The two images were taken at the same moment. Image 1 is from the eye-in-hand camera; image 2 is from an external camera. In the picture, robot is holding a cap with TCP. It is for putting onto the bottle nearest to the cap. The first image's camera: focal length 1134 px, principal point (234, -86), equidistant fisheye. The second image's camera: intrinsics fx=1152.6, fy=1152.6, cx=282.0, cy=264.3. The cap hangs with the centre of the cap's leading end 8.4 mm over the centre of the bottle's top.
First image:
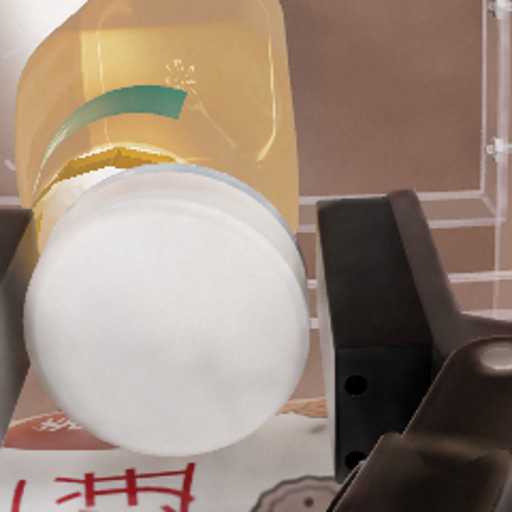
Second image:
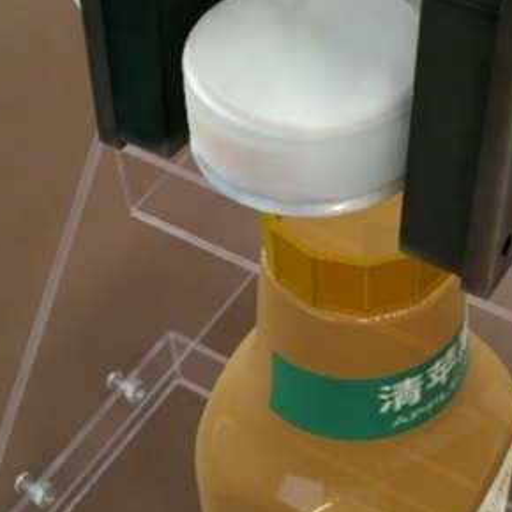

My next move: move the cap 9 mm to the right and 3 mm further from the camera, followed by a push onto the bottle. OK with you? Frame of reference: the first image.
Not yet. That move goes the wrong way. Shift the cap 9 mm to the left and 3 mm further from the camera. Then push it straight on.
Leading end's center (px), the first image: (173, 289)
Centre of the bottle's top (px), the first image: (119, 269)
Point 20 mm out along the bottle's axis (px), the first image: (101, 319)
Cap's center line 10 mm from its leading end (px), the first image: (168, 316)
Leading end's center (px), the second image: (312, 131)
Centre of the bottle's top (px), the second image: (361, 189)
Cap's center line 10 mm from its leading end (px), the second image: (311, 82)
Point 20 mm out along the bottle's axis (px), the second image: (362, 93)
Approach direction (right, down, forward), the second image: [0.05, 0.66, 0.75]
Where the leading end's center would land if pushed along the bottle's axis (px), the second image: (314, 170)
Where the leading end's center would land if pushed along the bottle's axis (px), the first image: (177, 269)
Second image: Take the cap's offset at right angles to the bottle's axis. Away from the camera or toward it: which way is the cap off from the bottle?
away
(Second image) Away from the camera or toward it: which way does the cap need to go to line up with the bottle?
toward
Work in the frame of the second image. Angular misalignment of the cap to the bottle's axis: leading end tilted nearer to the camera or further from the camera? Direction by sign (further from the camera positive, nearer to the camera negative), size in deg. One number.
-0.7
